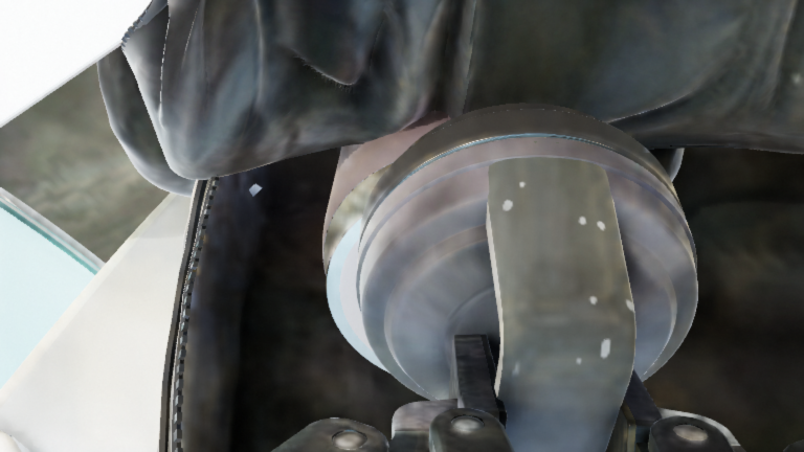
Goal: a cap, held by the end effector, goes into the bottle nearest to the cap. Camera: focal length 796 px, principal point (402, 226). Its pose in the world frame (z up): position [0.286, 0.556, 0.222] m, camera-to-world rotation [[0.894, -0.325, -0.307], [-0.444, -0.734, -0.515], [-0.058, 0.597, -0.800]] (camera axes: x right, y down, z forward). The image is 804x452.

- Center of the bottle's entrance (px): (461, 296)
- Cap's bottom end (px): (514, 221)
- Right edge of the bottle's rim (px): (587, 292)
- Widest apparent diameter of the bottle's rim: 247 px
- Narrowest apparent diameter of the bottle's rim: 185 px
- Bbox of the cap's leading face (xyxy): [377, 103, 655, 314]
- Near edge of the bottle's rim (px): (454, 194)
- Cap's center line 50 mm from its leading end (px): (535, 379)
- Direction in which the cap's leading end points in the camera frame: [0.02, -0.65, 0.76]
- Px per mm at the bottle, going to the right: 3.5
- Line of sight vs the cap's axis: 41°
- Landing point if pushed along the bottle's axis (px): (512, 203)
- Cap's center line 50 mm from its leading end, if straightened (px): (528, 367)

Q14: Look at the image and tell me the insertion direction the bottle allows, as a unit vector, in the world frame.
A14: [0.00, 0.00, -1.00]

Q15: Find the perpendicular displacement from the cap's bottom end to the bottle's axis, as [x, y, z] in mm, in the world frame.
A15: [-25.2, -24.3, 0.0]

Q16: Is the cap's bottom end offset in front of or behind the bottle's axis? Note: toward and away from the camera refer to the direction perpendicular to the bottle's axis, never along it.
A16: In front

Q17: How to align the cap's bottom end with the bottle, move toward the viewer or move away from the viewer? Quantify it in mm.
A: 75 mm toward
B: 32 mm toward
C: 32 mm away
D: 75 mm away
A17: C

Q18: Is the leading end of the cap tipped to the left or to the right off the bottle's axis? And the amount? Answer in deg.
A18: Left, 2°

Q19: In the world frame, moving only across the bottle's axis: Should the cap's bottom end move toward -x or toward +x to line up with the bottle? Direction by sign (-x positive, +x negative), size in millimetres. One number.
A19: 25

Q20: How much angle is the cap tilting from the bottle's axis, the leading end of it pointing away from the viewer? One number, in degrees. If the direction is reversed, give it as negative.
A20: -4

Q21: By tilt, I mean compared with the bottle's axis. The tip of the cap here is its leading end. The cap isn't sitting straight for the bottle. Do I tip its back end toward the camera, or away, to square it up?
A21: Toward

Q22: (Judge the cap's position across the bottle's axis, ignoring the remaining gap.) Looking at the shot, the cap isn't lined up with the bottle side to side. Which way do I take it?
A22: Left
